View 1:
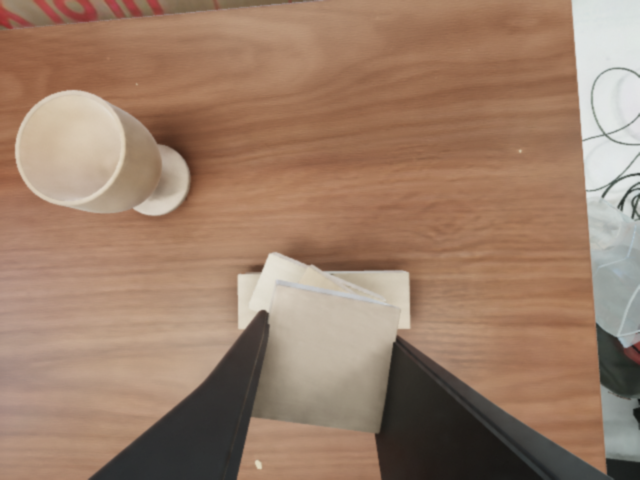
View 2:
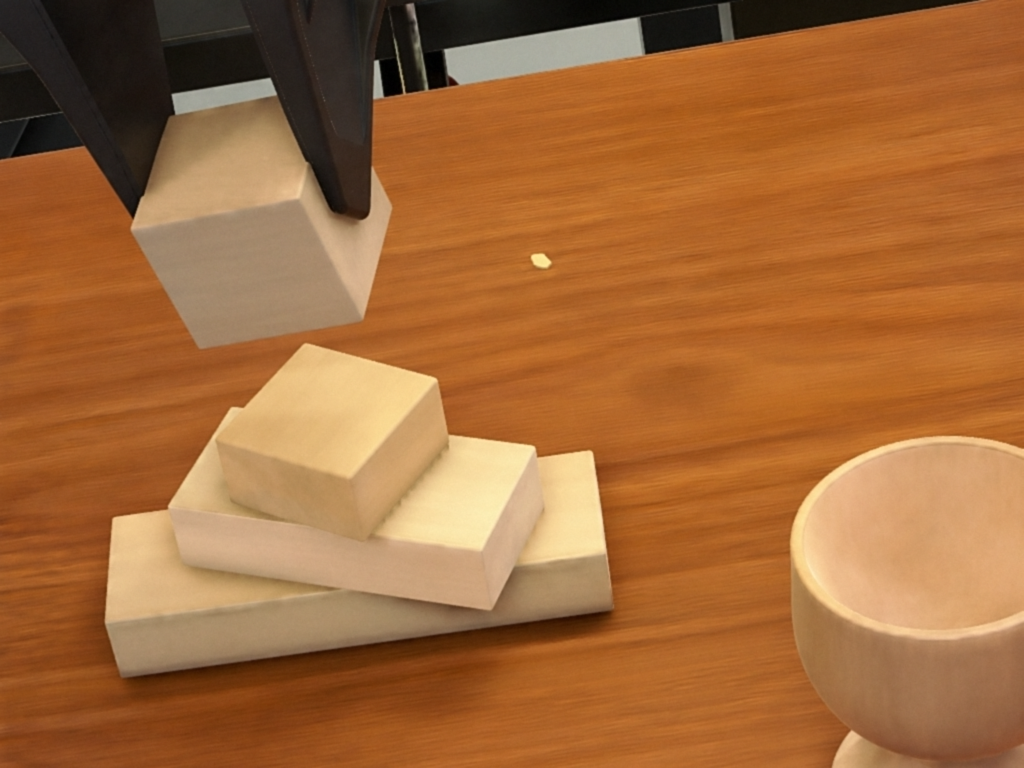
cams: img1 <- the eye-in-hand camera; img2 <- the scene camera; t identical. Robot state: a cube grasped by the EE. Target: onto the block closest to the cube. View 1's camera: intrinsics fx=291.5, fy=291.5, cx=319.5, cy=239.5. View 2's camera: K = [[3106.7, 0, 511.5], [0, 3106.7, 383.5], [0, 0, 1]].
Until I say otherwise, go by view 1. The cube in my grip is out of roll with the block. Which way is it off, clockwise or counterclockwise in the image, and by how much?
Counterclockwise, by 21°.

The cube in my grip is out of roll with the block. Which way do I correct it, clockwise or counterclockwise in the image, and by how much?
Clockwise, by 21°.

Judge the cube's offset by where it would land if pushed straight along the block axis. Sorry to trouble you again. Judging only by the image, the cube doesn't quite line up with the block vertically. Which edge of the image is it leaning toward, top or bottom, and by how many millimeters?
Top, 0.6 mm

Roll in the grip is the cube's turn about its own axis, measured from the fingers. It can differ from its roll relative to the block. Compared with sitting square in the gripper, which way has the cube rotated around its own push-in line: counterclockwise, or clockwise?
It has rotated clockwise, by 2 degrees.

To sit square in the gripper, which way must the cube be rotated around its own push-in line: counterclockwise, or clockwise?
It must be rotated counterclockwise, by 2 degrees.

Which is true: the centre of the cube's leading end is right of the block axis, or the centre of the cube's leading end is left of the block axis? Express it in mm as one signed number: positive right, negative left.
0.0

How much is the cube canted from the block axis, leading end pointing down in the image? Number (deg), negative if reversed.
+3

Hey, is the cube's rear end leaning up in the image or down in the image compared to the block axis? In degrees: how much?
Up, 3°
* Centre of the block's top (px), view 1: [318, 313]
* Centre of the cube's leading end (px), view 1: [312, 332]
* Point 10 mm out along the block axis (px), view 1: [316, 319]
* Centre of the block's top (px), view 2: [326, 407]
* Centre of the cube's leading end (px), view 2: [297, 278]
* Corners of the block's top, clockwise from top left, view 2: [304, 340], [439, 376], [349, 478], [211, 438]
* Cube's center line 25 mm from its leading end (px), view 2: [238, 168]
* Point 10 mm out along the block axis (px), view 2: [316, 362]
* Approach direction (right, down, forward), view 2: [0.13, 0.78, 0.62]
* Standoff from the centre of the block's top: 28.5 mm
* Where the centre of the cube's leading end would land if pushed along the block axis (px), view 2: [326, 409]
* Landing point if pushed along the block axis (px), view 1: [318, 312]

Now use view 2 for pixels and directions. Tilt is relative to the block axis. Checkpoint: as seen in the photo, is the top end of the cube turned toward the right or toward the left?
left

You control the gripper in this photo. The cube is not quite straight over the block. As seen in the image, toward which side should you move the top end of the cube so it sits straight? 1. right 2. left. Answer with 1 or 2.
1
